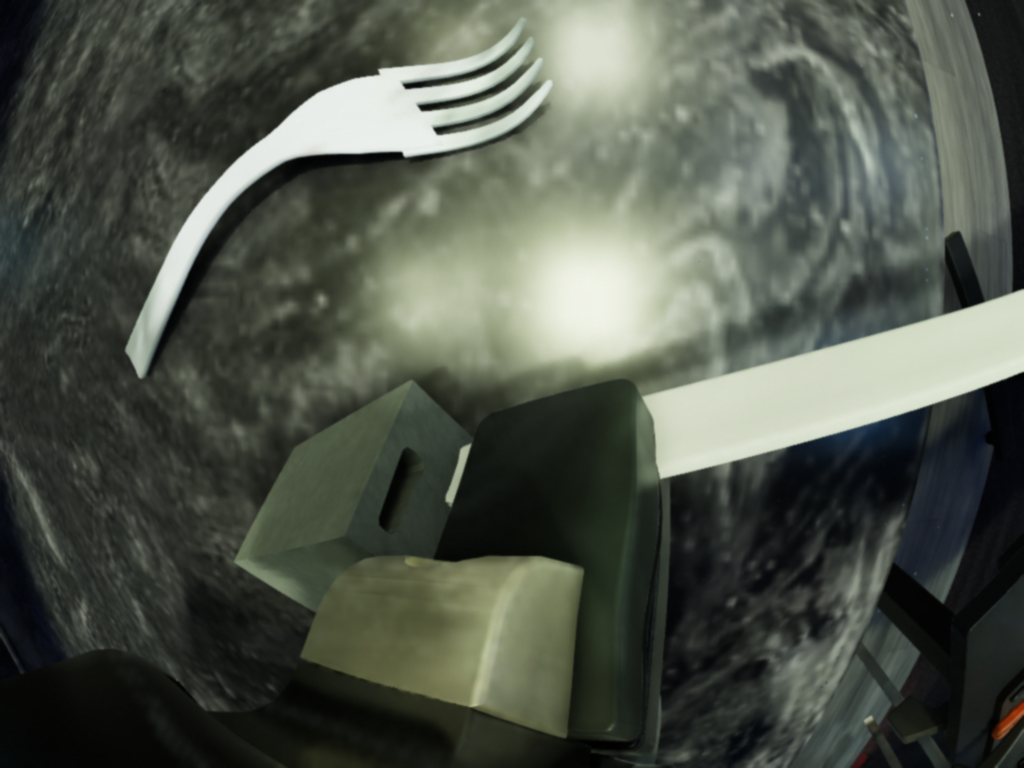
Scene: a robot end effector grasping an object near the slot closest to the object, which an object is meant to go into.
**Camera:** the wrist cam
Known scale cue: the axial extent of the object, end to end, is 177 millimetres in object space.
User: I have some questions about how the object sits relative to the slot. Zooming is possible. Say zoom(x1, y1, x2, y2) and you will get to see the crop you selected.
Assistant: zoom(330, 130, 920, 720)
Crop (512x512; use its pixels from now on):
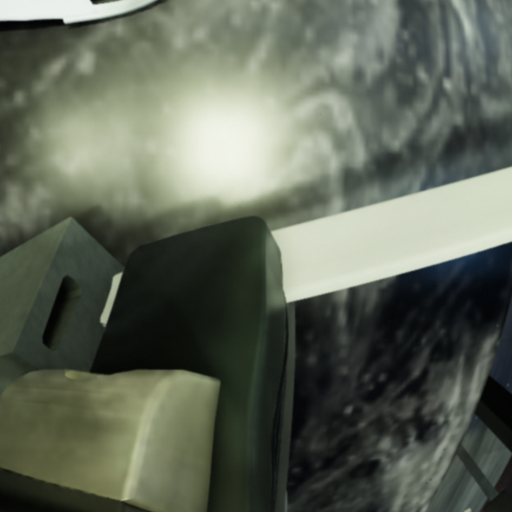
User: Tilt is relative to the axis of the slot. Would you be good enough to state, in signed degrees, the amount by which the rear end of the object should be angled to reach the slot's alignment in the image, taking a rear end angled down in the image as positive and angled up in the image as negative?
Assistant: -7.1°
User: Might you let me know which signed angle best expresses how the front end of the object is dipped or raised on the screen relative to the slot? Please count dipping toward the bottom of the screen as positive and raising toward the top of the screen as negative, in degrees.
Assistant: -7.1°
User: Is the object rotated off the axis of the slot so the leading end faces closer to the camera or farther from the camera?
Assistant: Closer
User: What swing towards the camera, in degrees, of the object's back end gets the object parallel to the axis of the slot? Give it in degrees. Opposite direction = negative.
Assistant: 3.2
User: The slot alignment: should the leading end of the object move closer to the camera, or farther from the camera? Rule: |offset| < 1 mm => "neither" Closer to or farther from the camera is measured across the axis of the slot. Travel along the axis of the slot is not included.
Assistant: Closer
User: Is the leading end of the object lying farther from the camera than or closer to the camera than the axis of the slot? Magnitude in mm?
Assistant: Farther, 6 mm
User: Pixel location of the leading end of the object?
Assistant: (112, 302)
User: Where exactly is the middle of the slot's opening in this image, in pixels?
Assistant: (63, 313)
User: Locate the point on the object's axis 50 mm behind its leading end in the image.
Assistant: (439, 227)
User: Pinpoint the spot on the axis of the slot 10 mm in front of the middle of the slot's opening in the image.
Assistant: (107, 297)
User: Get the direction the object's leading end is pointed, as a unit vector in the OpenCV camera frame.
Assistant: [-0.85, 0.25, 0.46]
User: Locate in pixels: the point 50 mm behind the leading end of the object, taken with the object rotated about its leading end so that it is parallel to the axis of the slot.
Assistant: (428, 179)
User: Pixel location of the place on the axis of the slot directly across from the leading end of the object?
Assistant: (85, 305)
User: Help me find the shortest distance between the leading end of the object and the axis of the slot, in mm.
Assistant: 6 mm
